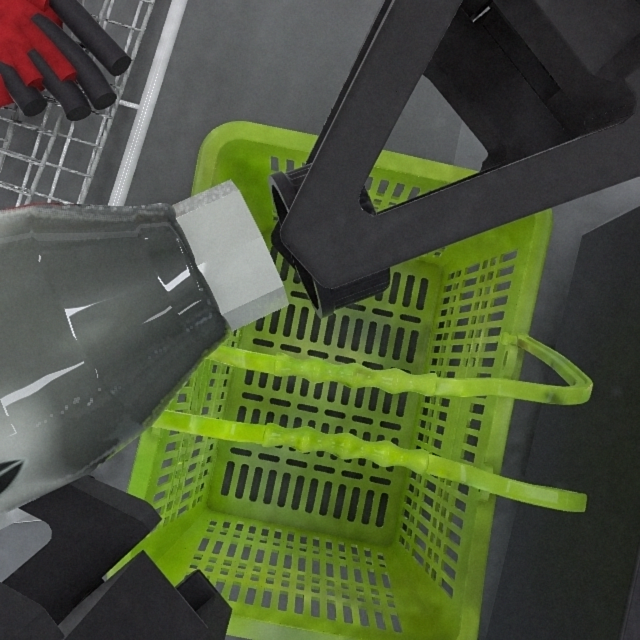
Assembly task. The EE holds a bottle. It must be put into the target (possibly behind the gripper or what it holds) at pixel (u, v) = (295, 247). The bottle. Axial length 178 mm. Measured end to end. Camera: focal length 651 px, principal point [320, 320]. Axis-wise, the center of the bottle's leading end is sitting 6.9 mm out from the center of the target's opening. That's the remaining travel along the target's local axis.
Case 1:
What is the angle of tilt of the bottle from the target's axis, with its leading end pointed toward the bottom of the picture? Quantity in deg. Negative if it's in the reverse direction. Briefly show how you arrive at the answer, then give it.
Leading end at [260, 242]
50 mm back along its center line: [21, 350]
If it were straight, that would be at [14, 332]
The difference has a component of 19.1 px toward the bottom of the picture
At about 5.3 px/mm, that's 19.1 / 5.3 = 3.6 mm
Its rear end leans asin(3.6 / 50) = 4° that way, so its leading end points toward the top of the picture
Answer: -4

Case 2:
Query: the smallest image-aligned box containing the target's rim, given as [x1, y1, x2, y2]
[272, 184, 319, 308]

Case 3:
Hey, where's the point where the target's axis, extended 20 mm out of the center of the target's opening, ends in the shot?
[207, 280]

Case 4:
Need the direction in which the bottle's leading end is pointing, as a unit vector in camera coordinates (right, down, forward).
[0.90, -0.42, 0.08]

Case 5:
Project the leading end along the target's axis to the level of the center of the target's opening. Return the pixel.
[293, 230]
